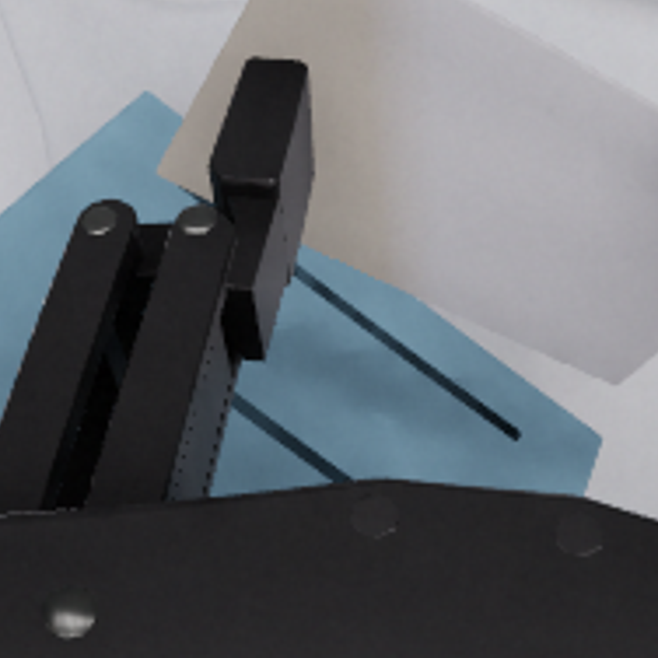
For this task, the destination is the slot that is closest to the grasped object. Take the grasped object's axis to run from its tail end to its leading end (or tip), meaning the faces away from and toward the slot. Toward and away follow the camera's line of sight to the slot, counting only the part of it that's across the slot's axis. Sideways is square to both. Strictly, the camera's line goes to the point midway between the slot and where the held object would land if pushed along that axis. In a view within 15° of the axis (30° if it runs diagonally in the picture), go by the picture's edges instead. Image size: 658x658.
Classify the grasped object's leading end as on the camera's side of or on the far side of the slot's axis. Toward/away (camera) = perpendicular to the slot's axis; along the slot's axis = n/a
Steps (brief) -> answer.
Leading end at (400, 288), slot at (272, 428)
Gap along the axis ≈ 34.4 mm
Pushed straight in, it lands at (296, 405)
Its miss has a component of 33.3 px away from the camera
Scale that way ≈ 4.96 px/mm
Offset = 33.3 / 4.96 = 6.7 mm
Answer: Far side

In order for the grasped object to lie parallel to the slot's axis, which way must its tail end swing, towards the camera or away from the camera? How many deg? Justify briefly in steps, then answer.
Leading end at (400, 288)
30 mm back along its center line: (520, 151)
If it were straight, that would be at (522, 151)
The difference has a component of 1.2 px towards the camera
At about 4.56 px/mm, that's 1.2 / 4.56 = 0.3 mm
Its tail end leans asin(0.3 / 30) = 1° that way, so its leading end points away from the camera
Answer: Away, 1 degree

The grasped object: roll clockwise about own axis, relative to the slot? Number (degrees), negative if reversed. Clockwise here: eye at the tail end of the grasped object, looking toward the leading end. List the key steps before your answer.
Across its leading end, its midline runs from (158, 174) to (614, 384)
Matched to the slot, that would run from (190, 127) to (606, 439)
So it's rolled about 17° counterclockwise
Answer: -17

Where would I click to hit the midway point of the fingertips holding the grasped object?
(504, 144)

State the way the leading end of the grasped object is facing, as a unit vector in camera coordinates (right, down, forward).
[-0.50, 0.61, 0.61]

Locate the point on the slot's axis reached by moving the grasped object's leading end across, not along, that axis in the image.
(376, 311)
